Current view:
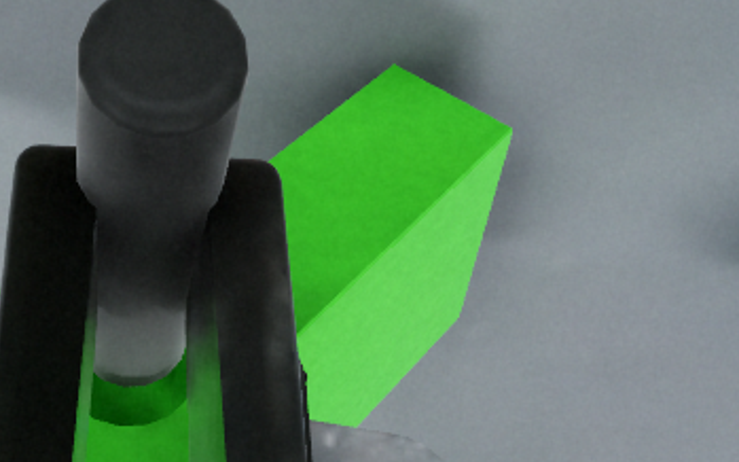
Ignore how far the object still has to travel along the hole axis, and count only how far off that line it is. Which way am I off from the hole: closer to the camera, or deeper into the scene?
Deeper into the scene.
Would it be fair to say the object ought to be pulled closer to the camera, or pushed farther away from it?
pulled
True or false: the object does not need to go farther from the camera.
True
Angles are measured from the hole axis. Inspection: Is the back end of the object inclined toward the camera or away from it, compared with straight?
The back end is inclined 25° toward the camera.
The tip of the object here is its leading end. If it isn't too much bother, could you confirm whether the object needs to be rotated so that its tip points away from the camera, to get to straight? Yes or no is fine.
No
